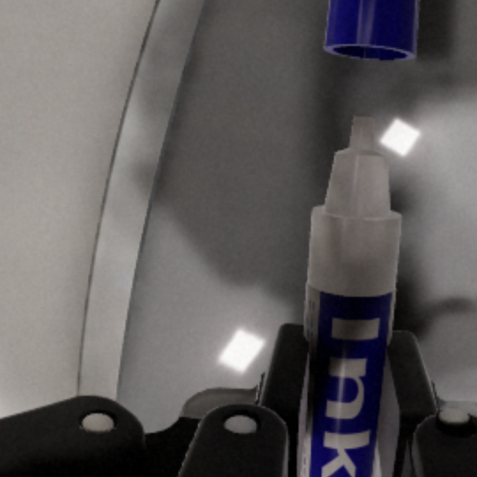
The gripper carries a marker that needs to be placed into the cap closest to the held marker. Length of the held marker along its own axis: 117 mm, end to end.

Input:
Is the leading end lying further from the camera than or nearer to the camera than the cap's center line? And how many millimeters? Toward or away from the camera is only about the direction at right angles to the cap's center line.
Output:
Unclear from this view: probably between 10.0 mm nearer and 0.0 mm. A closer look or another angle would help.
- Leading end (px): [364, 117]
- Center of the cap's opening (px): [369, 53]
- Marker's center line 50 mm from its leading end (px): [344, 359]
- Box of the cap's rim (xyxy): [332, 45, 407, 59]
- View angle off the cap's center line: 81°
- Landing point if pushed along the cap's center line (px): [369, 51]
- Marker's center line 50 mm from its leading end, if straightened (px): [342, 356]
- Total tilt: 1°
